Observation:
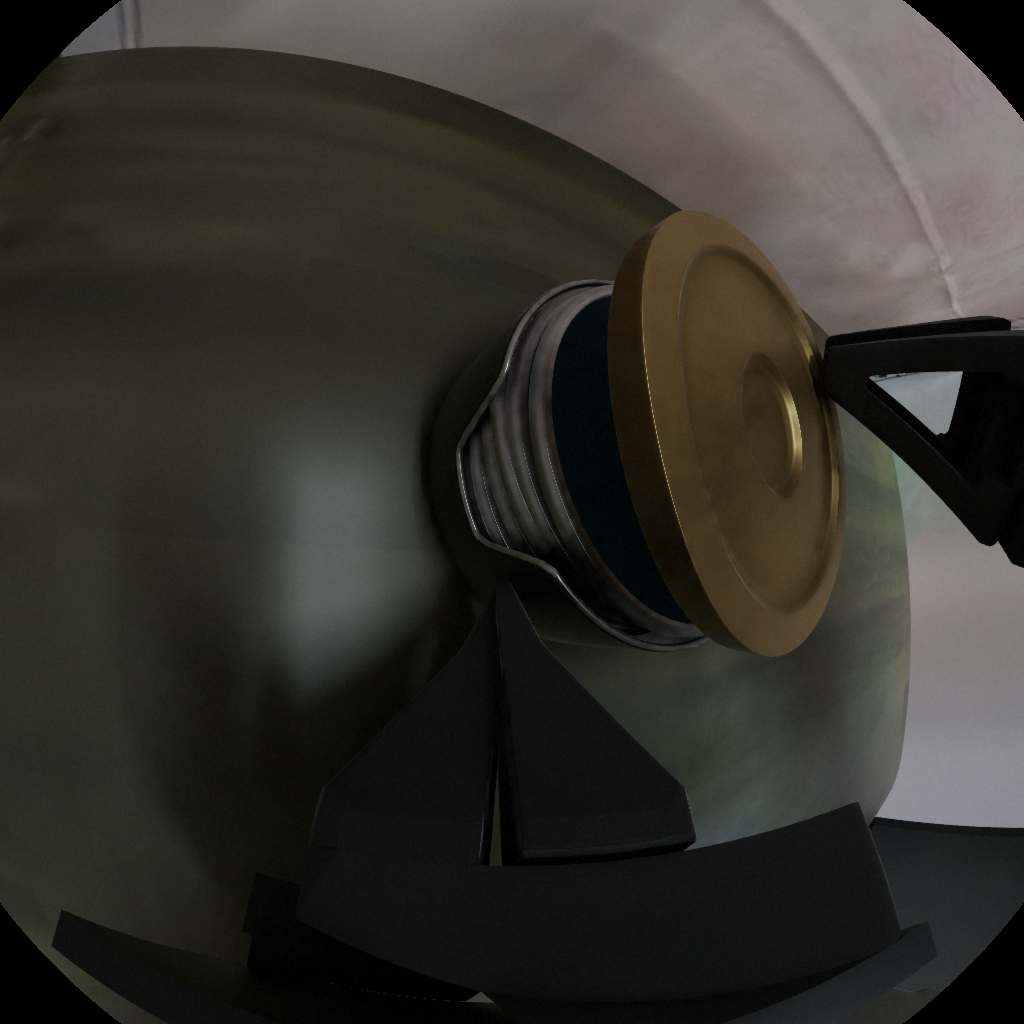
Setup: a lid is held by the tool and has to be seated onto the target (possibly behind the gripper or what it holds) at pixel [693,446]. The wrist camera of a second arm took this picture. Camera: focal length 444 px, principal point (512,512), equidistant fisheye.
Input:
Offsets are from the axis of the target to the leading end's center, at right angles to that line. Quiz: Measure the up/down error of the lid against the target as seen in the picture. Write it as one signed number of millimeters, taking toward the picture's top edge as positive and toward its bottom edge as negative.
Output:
-0.8 mm
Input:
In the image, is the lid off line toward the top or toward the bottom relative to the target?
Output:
Toward the bottom
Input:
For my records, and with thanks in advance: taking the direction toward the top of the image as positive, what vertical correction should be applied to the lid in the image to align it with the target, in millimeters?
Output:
+0.8 mm
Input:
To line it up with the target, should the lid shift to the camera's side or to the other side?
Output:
the other side
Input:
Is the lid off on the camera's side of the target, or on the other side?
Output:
the camera's side
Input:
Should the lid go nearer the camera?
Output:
No
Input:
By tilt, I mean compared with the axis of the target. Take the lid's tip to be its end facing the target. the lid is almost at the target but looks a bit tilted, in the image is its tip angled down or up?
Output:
its tip is angled up.
